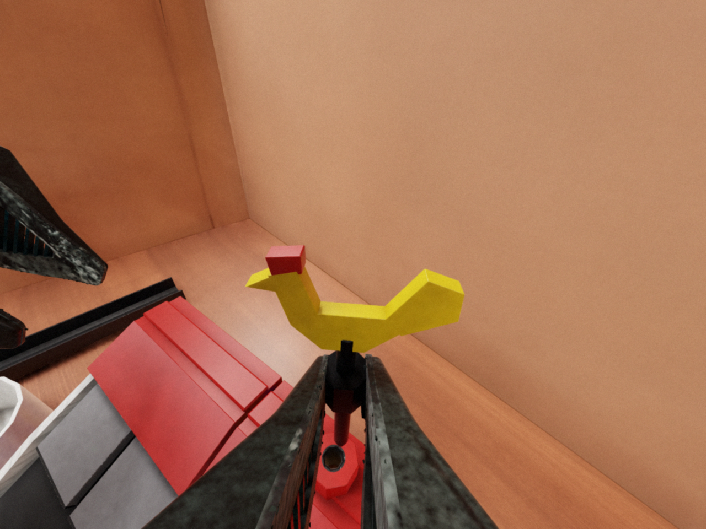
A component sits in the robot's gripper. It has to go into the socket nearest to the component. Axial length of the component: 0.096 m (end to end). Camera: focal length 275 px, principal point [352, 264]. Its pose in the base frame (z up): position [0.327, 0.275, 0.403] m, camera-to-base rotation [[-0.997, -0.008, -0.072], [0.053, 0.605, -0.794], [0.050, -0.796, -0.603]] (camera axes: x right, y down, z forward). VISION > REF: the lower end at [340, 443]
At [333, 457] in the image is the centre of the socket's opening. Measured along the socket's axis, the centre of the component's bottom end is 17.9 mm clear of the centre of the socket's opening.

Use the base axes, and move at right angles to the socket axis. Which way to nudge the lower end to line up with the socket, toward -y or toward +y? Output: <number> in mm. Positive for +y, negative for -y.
-1
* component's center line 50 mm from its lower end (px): [345, 375]
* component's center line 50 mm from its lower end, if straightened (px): [344, 379]
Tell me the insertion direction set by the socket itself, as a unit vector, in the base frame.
[0.00, 0.00, -1.00]
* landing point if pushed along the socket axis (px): [339, 459]
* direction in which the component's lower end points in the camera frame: [-0.05, 0.81, 0.58]
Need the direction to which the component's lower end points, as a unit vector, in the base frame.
[0.00, 0.03, -1.00]
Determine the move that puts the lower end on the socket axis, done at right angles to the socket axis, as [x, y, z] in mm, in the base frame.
[2.9, -0.7, 0.0]
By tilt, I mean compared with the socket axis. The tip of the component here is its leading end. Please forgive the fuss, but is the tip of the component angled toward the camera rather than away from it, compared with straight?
Yes
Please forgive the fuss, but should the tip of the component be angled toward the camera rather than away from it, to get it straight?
No
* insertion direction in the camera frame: [-0.05, 0.80, 0.60]
